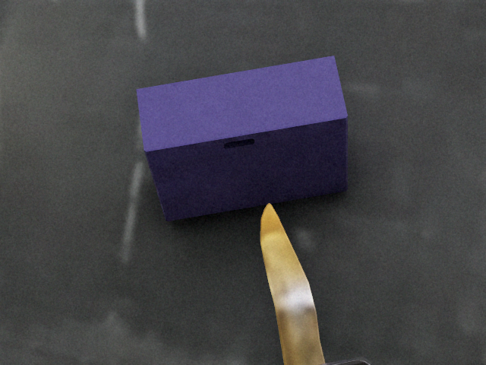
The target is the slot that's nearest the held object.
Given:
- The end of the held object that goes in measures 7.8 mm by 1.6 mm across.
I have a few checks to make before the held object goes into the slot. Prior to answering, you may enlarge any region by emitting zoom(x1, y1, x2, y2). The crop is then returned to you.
zoom(160, 80, 330, 250)
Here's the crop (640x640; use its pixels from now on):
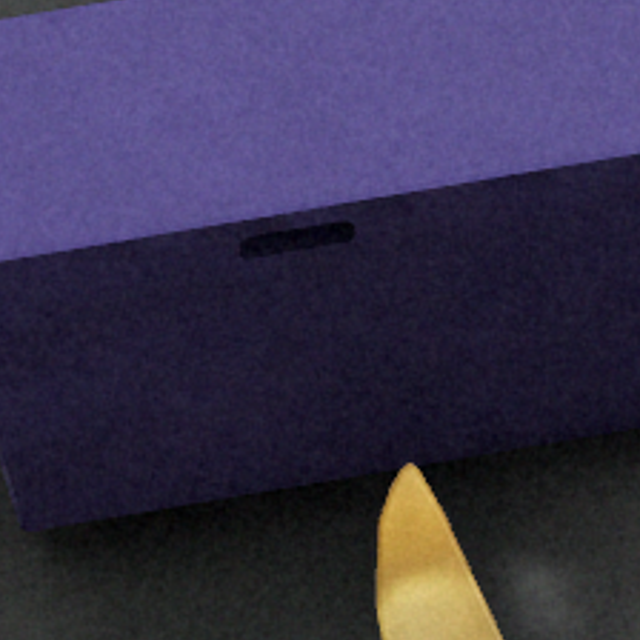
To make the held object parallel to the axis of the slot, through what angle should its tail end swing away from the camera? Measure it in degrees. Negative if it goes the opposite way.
-0.8
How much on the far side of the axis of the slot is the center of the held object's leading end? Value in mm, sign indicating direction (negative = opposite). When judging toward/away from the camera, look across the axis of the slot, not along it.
4
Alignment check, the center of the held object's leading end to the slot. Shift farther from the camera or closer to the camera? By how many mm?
4 mm closer
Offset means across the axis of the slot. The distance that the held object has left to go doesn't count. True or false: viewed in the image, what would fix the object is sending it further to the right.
False
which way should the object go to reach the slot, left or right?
left
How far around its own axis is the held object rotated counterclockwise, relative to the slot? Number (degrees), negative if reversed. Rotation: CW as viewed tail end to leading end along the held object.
-2.6
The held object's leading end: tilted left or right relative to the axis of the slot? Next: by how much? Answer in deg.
0.9 degrees left
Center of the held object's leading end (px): [405, 461]
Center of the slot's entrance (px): [296, 239]
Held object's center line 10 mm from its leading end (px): [427, 571]
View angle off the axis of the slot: 60.1 degrees
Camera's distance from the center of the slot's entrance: 37.2 cm
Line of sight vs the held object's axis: 63.9 degrees
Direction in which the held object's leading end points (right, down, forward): [-0.17, -0.87, 0.46]
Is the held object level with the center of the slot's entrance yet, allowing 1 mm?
No
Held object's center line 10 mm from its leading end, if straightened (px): [424, 571]
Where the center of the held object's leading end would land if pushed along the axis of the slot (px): [367, 252]
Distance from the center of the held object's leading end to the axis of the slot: 7 mm
